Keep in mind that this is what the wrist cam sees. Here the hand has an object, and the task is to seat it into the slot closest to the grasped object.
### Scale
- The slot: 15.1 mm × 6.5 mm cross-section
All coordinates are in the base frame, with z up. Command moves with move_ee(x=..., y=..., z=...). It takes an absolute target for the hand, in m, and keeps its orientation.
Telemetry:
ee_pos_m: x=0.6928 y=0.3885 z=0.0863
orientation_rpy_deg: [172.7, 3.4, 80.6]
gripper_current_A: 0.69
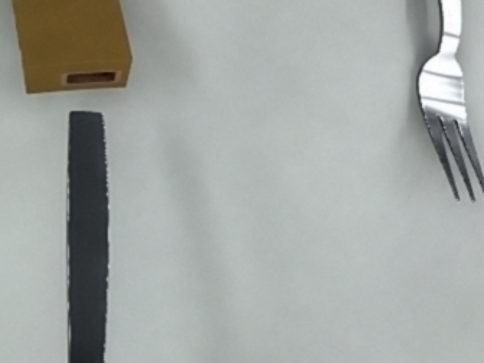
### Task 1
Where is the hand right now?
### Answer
x=0.6928 y=0.3885 z=0.0863
